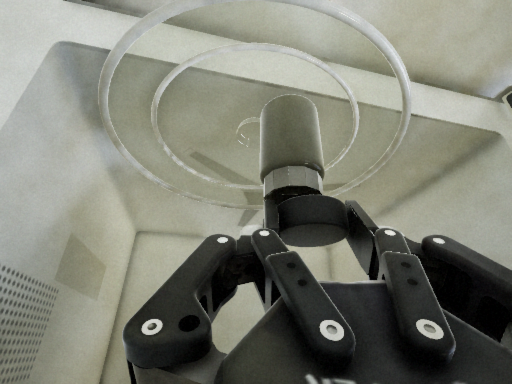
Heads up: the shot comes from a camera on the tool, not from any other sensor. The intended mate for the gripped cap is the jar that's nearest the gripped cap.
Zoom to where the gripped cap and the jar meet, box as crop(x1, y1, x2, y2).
crop(220, 130, 380, 290)
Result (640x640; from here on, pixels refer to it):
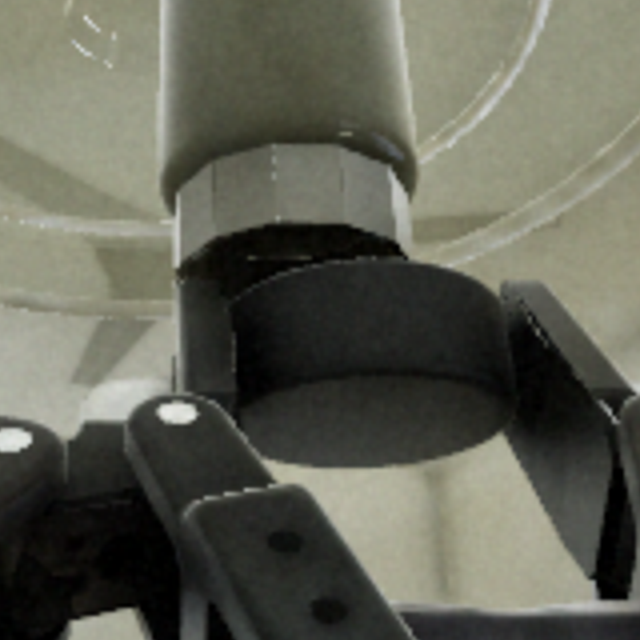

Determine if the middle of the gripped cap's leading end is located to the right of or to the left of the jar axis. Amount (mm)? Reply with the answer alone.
Right, 9 mm

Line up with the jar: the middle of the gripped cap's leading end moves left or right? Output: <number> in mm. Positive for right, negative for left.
-9

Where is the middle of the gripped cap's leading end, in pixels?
[355, 320]

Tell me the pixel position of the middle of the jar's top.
[293, 281]

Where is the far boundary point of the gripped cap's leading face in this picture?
[356, 373]

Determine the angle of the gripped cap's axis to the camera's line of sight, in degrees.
65°

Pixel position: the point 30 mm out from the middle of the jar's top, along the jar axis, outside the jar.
[303, 469]

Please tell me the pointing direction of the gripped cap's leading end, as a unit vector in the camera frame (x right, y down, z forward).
[0.01, -0.88, 0.48]

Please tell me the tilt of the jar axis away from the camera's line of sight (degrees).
63°

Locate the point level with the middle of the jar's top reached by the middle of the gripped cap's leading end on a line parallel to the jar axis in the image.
[352, 283]

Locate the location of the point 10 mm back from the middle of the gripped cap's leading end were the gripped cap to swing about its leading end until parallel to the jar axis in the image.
[361, 381]

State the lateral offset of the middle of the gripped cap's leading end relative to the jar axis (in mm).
9 mm
